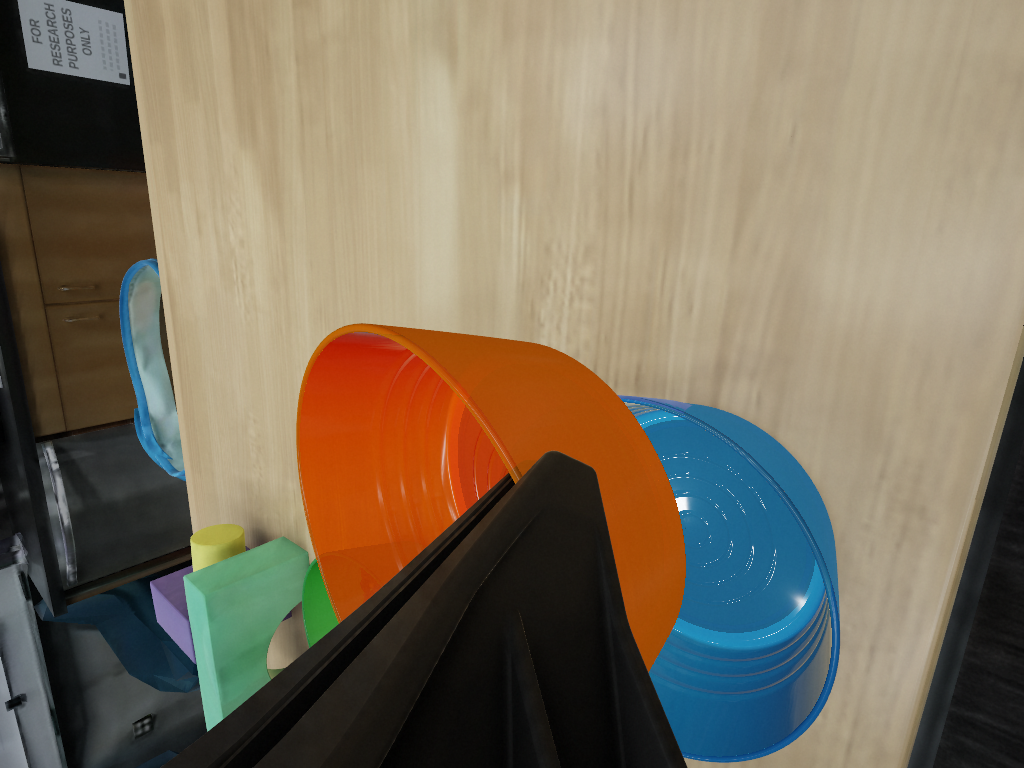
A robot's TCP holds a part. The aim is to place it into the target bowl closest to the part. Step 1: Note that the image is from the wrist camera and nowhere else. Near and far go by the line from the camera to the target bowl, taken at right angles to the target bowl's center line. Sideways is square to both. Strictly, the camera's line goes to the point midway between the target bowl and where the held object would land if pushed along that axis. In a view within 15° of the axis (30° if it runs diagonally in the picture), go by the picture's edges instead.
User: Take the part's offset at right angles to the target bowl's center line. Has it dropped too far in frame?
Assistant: No

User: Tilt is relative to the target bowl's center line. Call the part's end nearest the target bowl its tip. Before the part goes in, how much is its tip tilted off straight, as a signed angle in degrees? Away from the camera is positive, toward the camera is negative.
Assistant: -7.7°

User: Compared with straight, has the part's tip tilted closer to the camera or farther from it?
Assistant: Closer to the camera.

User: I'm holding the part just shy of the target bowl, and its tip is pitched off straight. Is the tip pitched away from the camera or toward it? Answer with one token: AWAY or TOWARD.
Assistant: TOWARD

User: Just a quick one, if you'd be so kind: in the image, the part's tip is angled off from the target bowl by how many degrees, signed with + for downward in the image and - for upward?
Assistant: +3.3°
